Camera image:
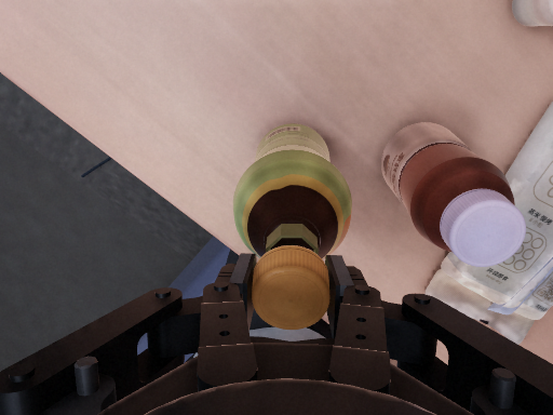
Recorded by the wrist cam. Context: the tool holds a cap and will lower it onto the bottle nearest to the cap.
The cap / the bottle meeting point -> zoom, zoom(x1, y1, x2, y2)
zoom(220, 190, 370, 340)
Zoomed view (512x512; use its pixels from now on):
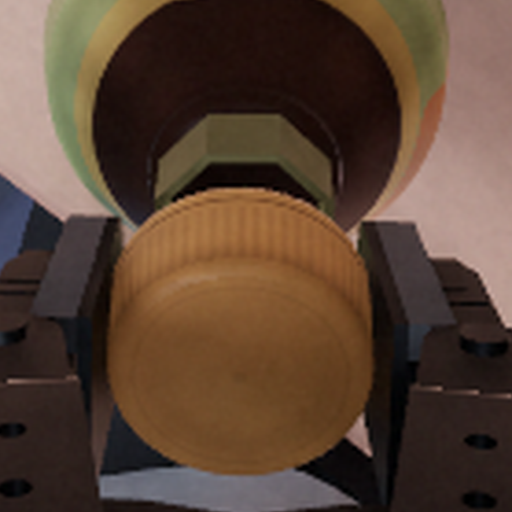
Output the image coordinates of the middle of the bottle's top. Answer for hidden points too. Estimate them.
[244, 234]
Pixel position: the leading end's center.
[240, 294]
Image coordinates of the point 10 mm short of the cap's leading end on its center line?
[239, 343]
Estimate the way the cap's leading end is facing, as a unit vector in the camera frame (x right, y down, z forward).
[0.04, -0.43, 0.90]
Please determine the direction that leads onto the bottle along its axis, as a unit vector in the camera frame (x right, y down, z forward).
[0.04, -0.37, 0.93]
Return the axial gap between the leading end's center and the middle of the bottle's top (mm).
20.8 mm
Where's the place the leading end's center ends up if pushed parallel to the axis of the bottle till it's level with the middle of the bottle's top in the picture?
[241, 214]
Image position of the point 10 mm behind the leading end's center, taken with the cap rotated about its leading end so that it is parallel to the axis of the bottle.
[239, 339]
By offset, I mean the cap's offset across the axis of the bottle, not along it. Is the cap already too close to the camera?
Yes
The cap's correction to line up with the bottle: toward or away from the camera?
Away
